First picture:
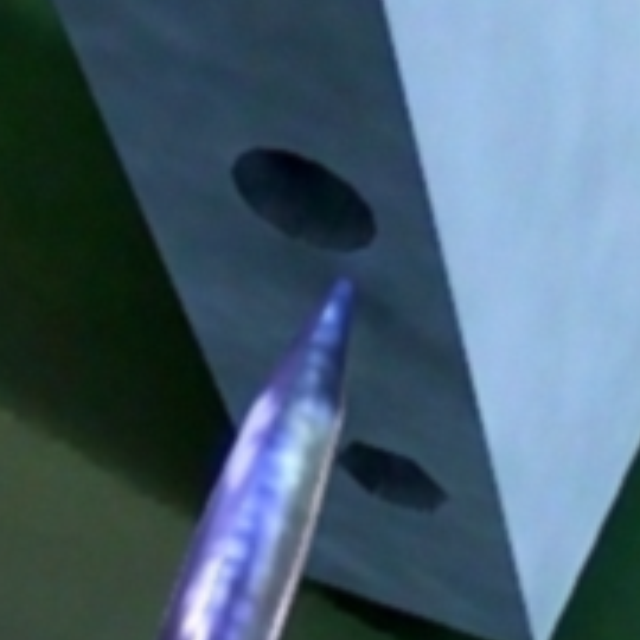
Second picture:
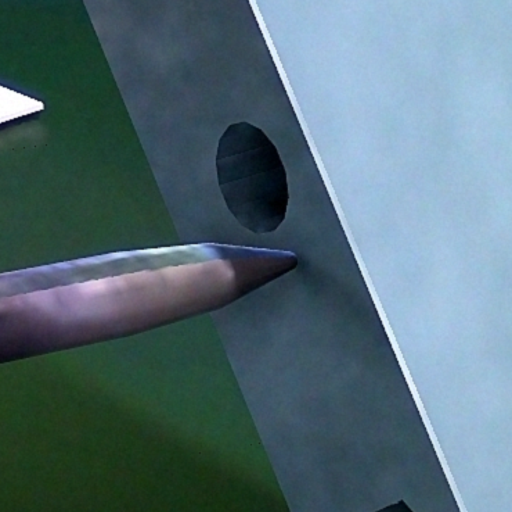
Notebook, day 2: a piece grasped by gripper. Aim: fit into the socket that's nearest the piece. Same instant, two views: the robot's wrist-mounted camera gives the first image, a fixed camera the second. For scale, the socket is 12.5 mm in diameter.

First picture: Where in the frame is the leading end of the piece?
[342, 285]
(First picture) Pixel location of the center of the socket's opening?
[303, 201]
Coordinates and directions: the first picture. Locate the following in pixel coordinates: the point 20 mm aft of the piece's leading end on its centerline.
[270, 489]
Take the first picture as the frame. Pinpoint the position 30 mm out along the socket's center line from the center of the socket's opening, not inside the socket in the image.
[125, 520]
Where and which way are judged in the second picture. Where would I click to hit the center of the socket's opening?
[251, 178]
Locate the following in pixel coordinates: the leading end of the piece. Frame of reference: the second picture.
[291, 260]
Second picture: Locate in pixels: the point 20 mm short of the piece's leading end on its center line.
[152, 288]
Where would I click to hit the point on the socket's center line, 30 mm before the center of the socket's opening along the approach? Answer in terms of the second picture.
[18, 247]
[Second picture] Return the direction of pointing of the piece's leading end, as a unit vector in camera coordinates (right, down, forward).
[0.69, -0.12, 0.71]
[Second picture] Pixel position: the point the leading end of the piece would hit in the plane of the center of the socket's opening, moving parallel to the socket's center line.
[294, 259]
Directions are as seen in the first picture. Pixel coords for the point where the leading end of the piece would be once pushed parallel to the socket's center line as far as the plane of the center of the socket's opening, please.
[345, 281]
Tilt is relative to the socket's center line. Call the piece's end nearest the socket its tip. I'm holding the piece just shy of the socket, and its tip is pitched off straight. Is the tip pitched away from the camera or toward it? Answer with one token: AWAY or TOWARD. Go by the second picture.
AWAY
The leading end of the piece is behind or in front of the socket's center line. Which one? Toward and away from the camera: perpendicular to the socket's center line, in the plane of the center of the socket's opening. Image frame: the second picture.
in front
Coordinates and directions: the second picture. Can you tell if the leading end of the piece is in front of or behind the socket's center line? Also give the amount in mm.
3.1 mm in front
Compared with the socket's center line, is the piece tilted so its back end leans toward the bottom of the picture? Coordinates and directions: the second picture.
no
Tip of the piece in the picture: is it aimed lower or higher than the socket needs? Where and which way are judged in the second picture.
lower
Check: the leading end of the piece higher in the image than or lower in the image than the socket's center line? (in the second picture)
lower
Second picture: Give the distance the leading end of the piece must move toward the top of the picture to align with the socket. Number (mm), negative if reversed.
9.6
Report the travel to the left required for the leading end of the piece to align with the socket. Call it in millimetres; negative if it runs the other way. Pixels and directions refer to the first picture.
5.9
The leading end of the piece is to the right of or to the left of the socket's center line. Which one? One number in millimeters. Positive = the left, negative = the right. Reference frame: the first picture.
-5.9
